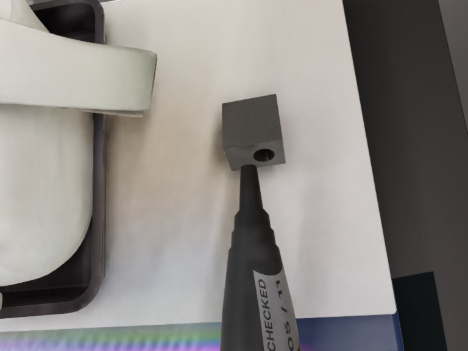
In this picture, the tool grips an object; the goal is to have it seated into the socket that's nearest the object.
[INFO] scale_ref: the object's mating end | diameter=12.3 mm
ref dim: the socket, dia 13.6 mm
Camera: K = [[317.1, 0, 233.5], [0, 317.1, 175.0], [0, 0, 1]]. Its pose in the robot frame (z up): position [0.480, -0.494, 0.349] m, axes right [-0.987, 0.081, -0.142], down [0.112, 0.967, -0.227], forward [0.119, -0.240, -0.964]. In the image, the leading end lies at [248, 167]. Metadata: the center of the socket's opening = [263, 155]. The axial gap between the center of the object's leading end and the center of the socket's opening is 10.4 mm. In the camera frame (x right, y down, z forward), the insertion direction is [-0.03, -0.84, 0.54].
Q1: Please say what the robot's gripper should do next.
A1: Tilt the object's back end 13.7 deg closer to the camera, pivoting on its leading end. Shift the object 10 mm right and 3 mm farther from the camera. Then guide it straight in.

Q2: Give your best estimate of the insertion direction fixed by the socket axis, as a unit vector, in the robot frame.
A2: [0.00, -0.94, -0.33]

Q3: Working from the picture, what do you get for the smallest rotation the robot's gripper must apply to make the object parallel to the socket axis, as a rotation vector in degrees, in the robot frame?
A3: [14, 0, 1]

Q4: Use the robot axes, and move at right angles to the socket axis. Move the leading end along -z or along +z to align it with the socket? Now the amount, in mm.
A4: 4 mm -z

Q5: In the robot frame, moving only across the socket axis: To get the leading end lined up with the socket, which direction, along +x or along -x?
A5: -x
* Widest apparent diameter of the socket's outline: 22 px
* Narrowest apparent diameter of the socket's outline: 13 px
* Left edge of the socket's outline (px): [253, 156]
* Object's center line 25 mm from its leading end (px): [251, 207]
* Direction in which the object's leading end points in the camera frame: [-0.04, -0.94, 0.33]
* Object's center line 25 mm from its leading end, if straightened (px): [251, 204]
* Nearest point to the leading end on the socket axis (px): [265, 169]
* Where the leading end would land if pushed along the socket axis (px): [247, 153]
